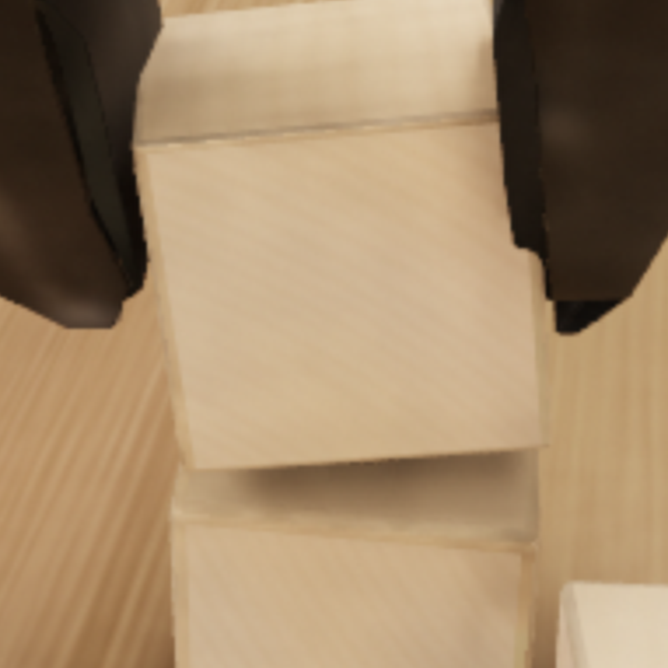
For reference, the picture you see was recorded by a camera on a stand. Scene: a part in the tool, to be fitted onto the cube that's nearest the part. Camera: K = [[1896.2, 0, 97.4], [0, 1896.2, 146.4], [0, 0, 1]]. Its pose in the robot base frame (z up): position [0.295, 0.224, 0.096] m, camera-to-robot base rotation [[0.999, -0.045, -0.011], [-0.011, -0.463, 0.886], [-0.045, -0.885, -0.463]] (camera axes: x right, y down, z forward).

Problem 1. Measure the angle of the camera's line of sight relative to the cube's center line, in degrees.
54

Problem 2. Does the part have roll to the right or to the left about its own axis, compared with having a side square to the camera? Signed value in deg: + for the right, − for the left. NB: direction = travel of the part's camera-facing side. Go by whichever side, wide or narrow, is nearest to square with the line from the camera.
1

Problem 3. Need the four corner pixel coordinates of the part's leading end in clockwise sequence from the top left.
(182, 304), (504, 275), (555, 449), (175, 480)

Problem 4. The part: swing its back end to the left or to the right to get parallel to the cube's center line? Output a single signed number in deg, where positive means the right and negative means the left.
6

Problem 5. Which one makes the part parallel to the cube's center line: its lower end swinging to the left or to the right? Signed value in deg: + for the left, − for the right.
6

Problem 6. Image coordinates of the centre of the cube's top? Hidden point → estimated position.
(360, 421)

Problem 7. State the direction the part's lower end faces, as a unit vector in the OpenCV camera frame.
[0.13, 0.91, 0.40]

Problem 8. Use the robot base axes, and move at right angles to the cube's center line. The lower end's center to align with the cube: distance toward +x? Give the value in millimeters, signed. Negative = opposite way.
1

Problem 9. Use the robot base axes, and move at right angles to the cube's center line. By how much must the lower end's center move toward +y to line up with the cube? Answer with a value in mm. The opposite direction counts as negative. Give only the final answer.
0

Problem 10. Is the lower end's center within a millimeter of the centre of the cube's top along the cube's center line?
No

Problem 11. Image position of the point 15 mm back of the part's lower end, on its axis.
(337, 220)

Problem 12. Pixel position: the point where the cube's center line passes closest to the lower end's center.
(361, 372)

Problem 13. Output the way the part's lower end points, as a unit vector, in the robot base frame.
[0.09, -0.07, -0.99]

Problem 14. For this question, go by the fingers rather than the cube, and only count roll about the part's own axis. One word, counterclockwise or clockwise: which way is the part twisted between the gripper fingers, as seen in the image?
counterclockwise

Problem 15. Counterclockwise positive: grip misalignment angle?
+9°

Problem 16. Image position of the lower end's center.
(351, 370)

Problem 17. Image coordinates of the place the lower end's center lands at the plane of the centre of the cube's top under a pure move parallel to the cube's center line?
(350, 420)

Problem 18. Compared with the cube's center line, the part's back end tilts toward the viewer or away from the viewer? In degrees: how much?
3° away

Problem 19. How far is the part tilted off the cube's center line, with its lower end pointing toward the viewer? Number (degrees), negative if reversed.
3

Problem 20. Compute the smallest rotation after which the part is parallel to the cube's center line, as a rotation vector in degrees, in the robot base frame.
[4, 5, 0]

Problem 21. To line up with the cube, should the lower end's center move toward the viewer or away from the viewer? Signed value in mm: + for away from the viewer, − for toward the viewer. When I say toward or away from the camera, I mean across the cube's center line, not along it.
0

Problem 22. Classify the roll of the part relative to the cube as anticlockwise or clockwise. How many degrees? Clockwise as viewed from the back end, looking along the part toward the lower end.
8° anticlockwise

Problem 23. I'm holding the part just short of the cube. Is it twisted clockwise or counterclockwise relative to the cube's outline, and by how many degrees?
Counterclockwise, 8 degrees.

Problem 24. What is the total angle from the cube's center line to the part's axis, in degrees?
6

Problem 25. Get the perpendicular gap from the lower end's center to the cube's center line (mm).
1
